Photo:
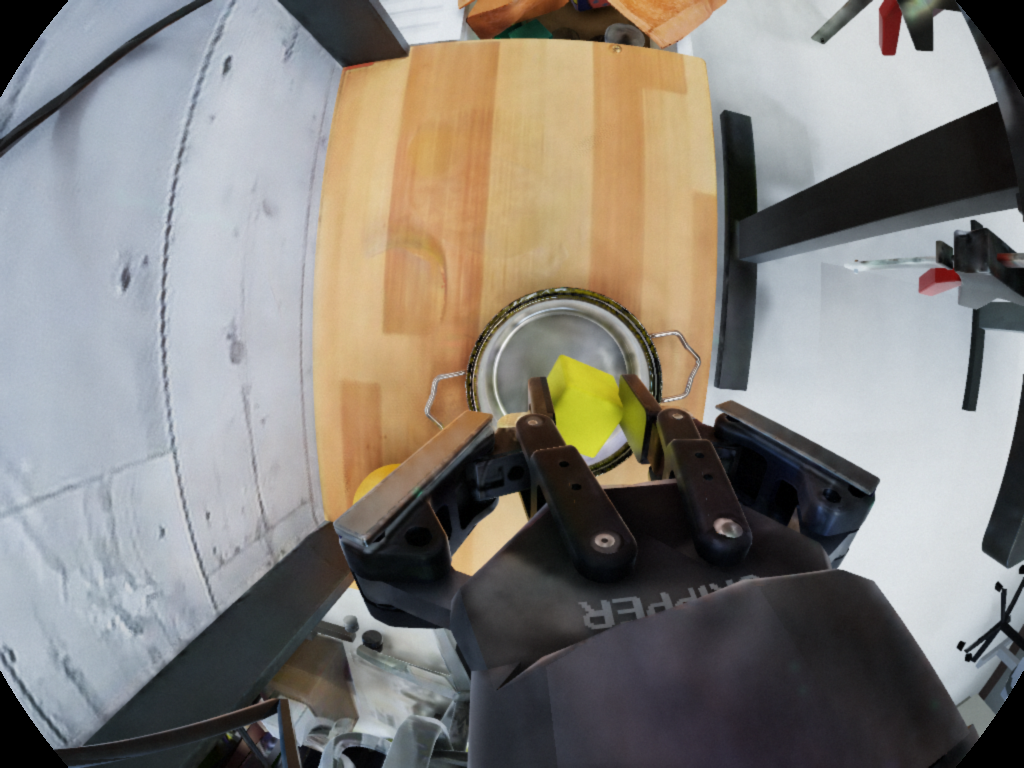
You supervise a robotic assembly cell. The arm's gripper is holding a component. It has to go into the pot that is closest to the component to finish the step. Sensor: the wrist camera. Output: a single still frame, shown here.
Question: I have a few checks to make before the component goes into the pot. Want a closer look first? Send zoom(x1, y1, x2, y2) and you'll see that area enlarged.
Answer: zoom(370, 270, 770, 670)
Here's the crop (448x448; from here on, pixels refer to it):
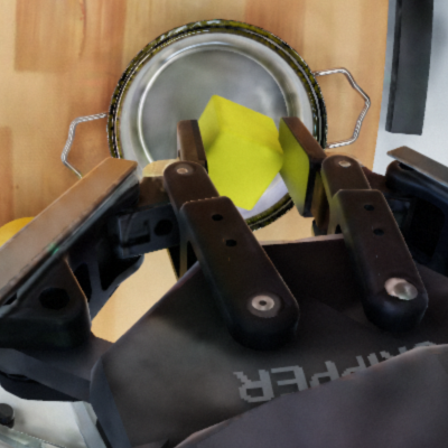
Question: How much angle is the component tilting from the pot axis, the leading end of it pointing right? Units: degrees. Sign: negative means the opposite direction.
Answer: -5
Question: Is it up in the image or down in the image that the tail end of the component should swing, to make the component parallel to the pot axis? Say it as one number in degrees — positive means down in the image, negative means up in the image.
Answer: -21
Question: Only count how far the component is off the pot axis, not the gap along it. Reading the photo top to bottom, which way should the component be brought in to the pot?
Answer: Toward the bottom
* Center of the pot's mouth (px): (218, 132)
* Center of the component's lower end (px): (227, 133)
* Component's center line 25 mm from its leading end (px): (236, 167)
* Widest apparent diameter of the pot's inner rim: 213 px
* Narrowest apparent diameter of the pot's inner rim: 209 px
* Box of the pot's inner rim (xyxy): [111, 23, 323, 233]
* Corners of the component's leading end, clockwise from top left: (212, 92), (273, 117), (240, 169), (181, 148)
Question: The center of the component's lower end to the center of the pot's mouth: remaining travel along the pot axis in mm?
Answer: Unclear when looking along the axis: roughly 7 to 28 mm. A look from the side would settle it.
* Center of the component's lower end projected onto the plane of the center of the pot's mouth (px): (226, 129)
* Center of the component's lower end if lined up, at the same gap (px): (218, 137)
